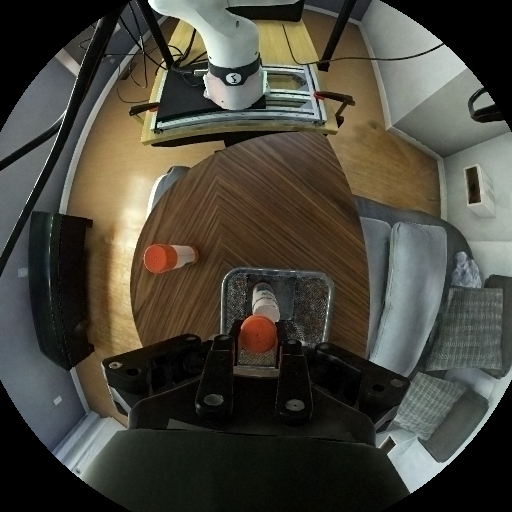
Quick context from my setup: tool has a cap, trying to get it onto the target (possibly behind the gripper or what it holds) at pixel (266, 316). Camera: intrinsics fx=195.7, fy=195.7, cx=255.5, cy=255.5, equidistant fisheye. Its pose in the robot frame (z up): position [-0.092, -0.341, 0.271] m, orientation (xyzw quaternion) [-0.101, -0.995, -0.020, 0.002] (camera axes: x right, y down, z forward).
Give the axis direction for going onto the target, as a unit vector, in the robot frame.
[0.00, 0.00, -1.00]

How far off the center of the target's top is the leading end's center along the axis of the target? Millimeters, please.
Unclear at this size: probably 11 to 30 mm. A closer look would settle it.
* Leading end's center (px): [258, 331]
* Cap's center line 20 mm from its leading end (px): [258, 334]

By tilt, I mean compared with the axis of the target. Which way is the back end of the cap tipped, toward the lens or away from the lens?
Toward the lens

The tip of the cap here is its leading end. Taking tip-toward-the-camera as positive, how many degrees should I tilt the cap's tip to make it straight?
17 degrees

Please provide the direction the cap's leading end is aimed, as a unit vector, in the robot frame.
[0.05, 0.28, -0.96]

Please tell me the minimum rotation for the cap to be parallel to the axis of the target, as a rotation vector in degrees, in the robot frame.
[-16, 3, 0]

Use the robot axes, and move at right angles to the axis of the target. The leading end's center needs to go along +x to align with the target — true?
No
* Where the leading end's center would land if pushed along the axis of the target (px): [257, 322]

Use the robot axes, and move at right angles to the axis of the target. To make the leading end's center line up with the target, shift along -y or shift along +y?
-y

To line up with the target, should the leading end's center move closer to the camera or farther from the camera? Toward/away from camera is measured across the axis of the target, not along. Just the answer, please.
Closer
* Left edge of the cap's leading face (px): [241, 332]
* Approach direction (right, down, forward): [-0.01, -0.04, 1.00]
